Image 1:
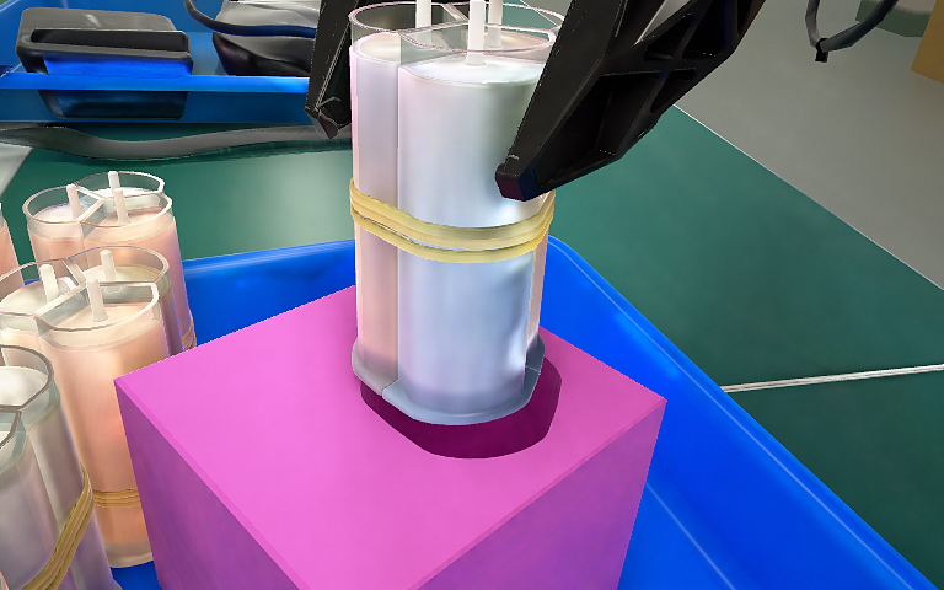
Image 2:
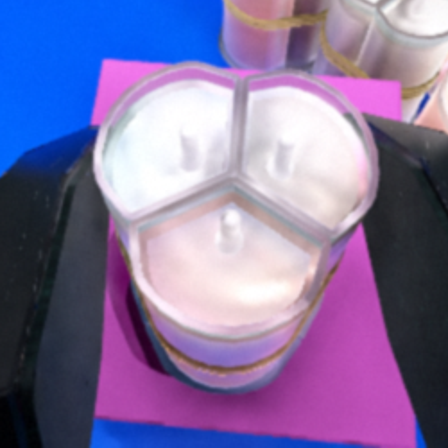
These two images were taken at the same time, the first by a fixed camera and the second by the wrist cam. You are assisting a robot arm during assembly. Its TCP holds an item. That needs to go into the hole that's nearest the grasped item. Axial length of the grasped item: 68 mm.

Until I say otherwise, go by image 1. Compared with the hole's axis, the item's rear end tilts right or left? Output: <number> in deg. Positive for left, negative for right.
1

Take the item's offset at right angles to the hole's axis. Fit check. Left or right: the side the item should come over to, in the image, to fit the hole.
Right

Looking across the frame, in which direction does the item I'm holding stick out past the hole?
To the left.

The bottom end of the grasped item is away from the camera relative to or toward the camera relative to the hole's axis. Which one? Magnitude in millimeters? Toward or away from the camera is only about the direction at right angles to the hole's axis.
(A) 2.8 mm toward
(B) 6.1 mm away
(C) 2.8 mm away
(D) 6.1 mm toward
B

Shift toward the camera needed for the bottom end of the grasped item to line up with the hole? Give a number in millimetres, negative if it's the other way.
6.1
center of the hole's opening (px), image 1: (464, 385)
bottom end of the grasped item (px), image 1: (451, 359)
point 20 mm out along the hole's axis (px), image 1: (472, 296)
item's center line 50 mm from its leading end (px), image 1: (461, 110)
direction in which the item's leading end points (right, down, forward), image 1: [-0.05, 0.85, 0.53]
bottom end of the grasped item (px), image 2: (226, 287)
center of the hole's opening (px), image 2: (196, 273)
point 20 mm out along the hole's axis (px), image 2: (192, 250)
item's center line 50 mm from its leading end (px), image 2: (232, 210)
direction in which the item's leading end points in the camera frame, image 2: [-0.01, 0.50, 0.87]
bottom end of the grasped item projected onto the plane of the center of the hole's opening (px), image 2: (226, 288)
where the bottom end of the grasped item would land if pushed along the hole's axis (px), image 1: (450, 365)
